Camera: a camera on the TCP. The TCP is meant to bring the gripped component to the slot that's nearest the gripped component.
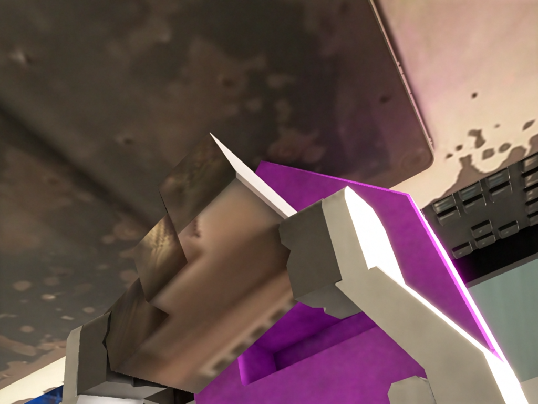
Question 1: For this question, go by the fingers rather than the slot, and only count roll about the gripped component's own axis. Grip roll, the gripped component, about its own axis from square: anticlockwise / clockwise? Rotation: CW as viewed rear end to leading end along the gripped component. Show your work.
Across its leading end, its midline runs from [188, 370] to [325, 243]
Square in the fingers, that would run from [184, 339] to [338, 271]
So it's rolled about 21° anticlockwise
Answer: anticlockwise
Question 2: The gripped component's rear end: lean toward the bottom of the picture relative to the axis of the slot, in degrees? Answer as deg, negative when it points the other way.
+2
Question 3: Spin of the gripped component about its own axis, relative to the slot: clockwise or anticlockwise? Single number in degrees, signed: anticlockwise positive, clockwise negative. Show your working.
Across its leading end, its midline runs from [188, 370] to [325, 243]
Matched to the slot, that would run from [184, 347] to [336, 263]
So it's rolled about 16° anticlockwise
Answer: +16
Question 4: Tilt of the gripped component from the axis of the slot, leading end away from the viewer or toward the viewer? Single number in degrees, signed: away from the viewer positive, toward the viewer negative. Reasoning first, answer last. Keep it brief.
Leading end at [255, 308]
30 mm back along its center line: [169, 263]
If it were straight, that would be at [176, 261]
The difference has a component of 4.7 px away from the viewer
At about 3.08 px/mm, that's 4.7 / 3.08 = 1.5 mm
Its rear end leans asin(1.5 / 30) = 3° that way, so its leading end points toward the viewer
Answer: -3
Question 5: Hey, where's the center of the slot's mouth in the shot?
[307, 326]
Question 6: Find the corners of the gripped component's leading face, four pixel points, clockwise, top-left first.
[180, 345], [310, 224], [342, 264], [197, 396]
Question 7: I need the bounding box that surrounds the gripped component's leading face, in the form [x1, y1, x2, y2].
[180, 224, 342, 396]
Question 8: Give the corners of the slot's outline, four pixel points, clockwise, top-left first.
[233, 334], [373, 264], [395, 317], [242, 387]
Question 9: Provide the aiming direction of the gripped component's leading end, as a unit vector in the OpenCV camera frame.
[0.58, 0.47, 0.67]
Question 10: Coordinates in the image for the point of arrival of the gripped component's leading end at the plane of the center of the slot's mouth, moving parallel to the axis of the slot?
[303, 336]
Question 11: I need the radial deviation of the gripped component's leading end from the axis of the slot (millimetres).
3.1
